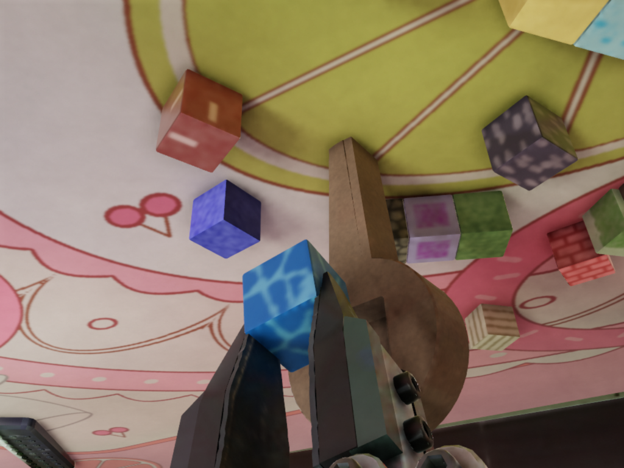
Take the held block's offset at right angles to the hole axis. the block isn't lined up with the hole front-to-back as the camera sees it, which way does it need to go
back, away from the camera

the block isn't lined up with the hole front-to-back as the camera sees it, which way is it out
forward, toward the camera

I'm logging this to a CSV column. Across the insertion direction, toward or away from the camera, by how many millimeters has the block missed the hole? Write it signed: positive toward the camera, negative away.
2.9

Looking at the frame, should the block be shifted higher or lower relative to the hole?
Higher

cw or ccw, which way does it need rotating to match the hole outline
cw

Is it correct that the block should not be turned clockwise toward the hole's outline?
No

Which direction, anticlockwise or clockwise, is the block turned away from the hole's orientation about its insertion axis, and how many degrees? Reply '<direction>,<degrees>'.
anticlockwise,13

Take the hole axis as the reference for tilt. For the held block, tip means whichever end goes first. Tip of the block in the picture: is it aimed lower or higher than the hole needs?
lower

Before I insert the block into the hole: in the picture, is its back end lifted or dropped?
Lifted
